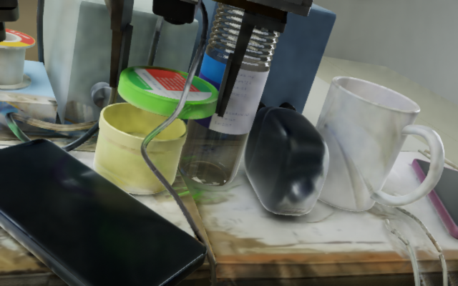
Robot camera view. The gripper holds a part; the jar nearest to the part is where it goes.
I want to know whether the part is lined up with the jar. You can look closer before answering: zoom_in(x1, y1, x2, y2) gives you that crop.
zoom_in(70, 0, 290, 220)
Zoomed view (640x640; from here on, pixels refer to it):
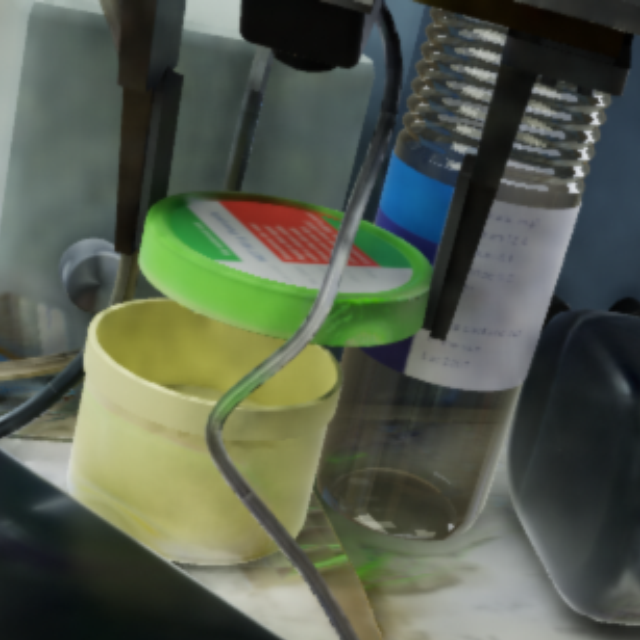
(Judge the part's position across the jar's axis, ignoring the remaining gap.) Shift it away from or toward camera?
Away
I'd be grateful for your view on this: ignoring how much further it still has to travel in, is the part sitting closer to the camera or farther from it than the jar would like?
closer
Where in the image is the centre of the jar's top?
[219, 349]
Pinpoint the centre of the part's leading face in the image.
[285, 285]
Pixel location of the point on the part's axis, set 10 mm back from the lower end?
[293, 247]
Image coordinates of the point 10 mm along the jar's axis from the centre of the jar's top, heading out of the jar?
[226, 314]
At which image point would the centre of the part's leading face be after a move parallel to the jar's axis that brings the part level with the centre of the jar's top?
[266, 368]
